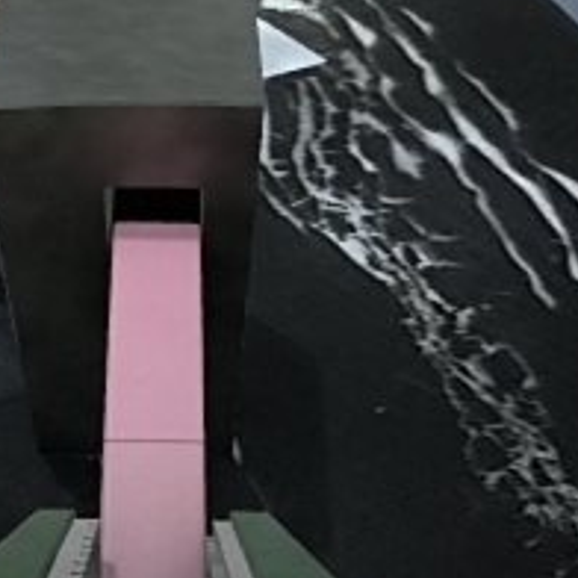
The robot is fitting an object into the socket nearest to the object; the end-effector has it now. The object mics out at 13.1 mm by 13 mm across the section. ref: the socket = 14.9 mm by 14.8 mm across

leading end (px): [156, 249]
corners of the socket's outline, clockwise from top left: [103, 187], [203, 187], [201, 255], [108, 254]
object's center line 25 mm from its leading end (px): [154, 368]
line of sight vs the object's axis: 44°
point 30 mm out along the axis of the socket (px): [149, 363]
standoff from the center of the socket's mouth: 2 mm
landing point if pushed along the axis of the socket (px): [156, 243]

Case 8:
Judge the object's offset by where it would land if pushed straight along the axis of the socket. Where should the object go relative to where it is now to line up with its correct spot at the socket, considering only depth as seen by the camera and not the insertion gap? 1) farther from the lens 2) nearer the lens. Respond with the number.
2
